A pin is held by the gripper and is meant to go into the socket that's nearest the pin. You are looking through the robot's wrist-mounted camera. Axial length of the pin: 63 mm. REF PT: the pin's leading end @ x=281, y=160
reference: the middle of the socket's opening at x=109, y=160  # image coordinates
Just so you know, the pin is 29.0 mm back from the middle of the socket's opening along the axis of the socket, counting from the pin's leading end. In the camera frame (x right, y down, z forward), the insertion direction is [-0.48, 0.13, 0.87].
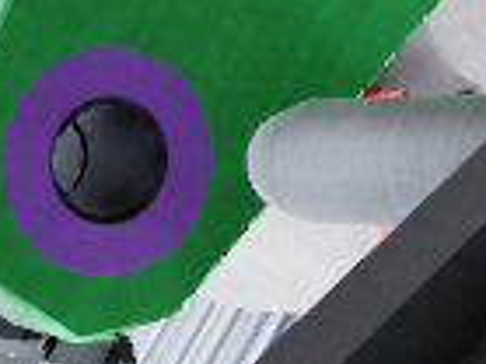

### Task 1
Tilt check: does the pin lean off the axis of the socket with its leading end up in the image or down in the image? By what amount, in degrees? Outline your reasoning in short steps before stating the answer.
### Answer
Leading end at x=281, y=160
10 mm back along its center line: x=375, y=162
If it were straight, that would be at x=355, y=162
The difference has a component of 0.6 px up in the image
At about 16.43 px/mm, that's 0.6 / 16.43 = 0.0 mm
Its back end leans asin(0.0 / 10) = 0° that way
=> 0°
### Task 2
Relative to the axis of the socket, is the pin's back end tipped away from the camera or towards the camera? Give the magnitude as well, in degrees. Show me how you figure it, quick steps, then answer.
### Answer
If it were straight, the pin would be seen about 27° from end-on
It's seen about 35° from end-on
Its back end leans 35 - 27 = 8° away from the camera, so its leading end points towards the camera
=> 8° away
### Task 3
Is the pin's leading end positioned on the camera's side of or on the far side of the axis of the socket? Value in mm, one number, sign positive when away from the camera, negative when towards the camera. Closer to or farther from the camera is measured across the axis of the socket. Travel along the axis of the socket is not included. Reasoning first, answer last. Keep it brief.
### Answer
Leading end at x=281, y=160, socket at x=109, y=160
Gap along the axis ≈ 29.0 mm
Pushed straight in, it lands at x=115, y=156
Its miss has a component of 5.9 px away from the camera
Scale that way ≈ 11.69 px/mm
Offset = 5.9 / 11.69 = 0.5 mm
=> 0.5
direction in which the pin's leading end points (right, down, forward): [-0.60, 0.12, 0.79]
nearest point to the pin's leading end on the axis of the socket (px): x=274, y=165
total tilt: 8°
